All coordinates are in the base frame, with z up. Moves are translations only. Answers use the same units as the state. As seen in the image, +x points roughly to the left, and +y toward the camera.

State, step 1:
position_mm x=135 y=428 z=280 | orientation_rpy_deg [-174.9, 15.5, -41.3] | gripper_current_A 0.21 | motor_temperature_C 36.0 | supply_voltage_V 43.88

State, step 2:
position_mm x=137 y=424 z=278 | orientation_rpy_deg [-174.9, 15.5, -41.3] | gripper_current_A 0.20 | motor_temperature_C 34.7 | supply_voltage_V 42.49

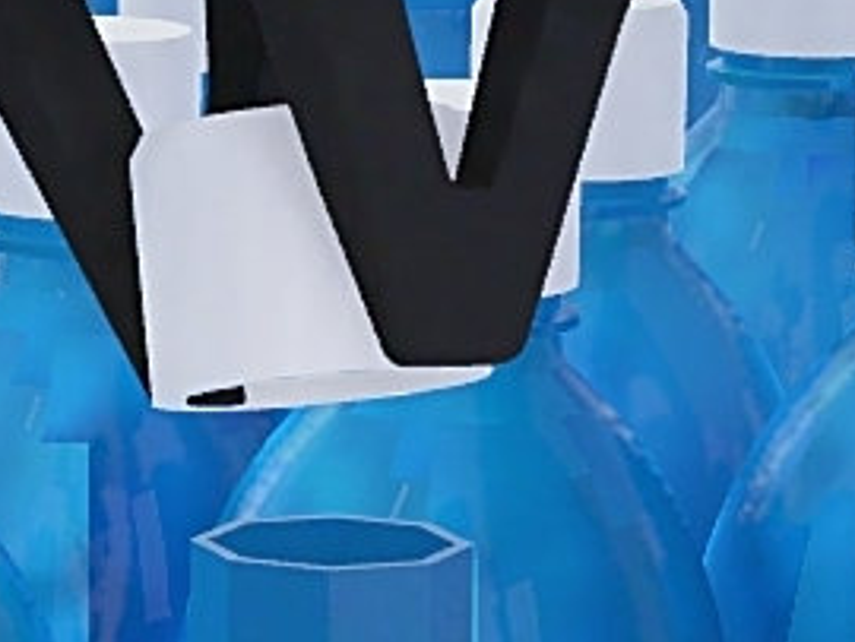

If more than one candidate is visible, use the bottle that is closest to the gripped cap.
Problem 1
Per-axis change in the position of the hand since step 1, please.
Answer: x=2 y=-4 z=-2
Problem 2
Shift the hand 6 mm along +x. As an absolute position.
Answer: x=143 y=424 z=278
